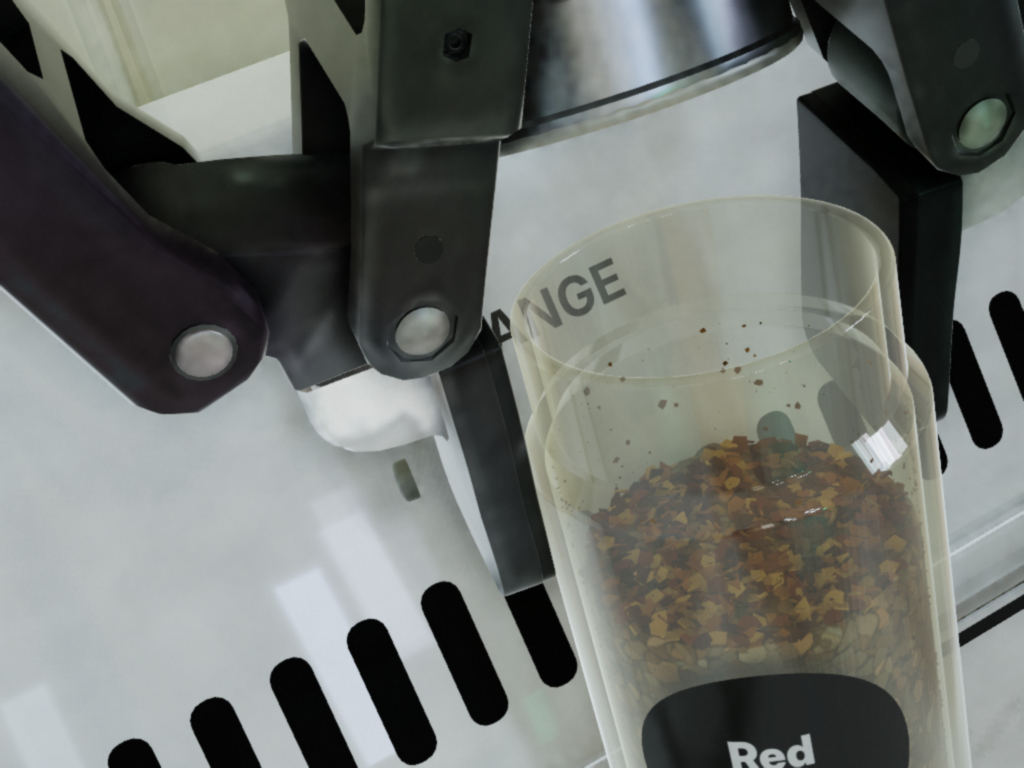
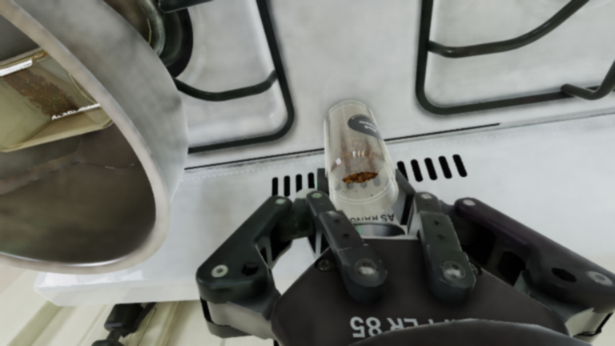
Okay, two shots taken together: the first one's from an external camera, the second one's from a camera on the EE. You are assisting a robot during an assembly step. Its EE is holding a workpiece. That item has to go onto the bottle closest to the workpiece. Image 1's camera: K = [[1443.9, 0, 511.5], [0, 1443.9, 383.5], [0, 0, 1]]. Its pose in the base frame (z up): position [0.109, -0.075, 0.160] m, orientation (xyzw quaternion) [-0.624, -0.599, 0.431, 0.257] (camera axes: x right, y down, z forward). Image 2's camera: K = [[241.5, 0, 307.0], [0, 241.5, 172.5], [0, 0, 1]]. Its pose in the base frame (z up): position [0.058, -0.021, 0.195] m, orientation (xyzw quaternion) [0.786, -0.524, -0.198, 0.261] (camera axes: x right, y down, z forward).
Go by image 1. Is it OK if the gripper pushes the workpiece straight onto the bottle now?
No. Tilt the workpiece's back end 4° right and 13° to the near side, pivoting on its leading end. Shift the workpiece 6.7 mm right and 19.2 mm to the near side. Then push it straight on.
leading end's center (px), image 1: [594, 101]
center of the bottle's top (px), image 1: [696, 280]
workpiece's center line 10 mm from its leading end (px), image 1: [567, 10]
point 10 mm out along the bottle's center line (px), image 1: [679, 190]
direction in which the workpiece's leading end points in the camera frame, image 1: [0.30, 0.91, 0.28]
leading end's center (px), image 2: [363, 237]
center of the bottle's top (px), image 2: [363, 196]
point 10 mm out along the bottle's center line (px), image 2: [366, 208]
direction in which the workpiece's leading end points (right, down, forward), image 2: [0.03, -0.79, 0.62]
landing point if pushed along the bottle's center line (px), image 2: [360, 219]
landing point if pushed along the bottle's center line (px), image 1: [619, 216]

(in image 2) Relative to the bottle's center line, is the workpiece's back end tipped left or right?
left

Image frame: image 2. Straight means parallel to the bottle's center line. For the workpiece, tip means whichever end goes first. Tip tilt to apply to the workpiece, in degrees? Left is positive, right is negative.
+3°
